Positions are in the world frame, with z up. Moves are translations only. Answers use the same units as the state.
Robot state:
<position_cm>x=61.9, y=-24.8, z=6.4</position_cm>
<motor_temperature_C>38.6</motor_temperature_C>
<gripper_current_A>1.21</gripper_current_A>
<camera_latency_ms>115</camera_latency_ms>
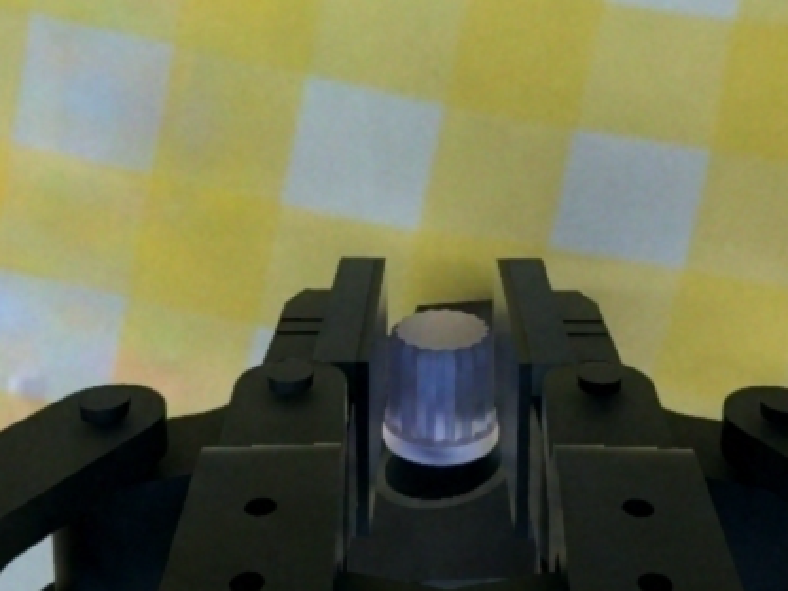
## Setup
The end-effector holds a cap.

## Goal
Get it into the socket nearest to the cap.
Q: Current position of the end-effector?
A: x=61.9, y=-24.8, z=6.4

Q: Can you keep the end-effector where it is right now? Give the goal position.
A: x=61.9, y=-24.8, z=6.4

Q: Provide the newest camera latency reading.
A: 115 ms
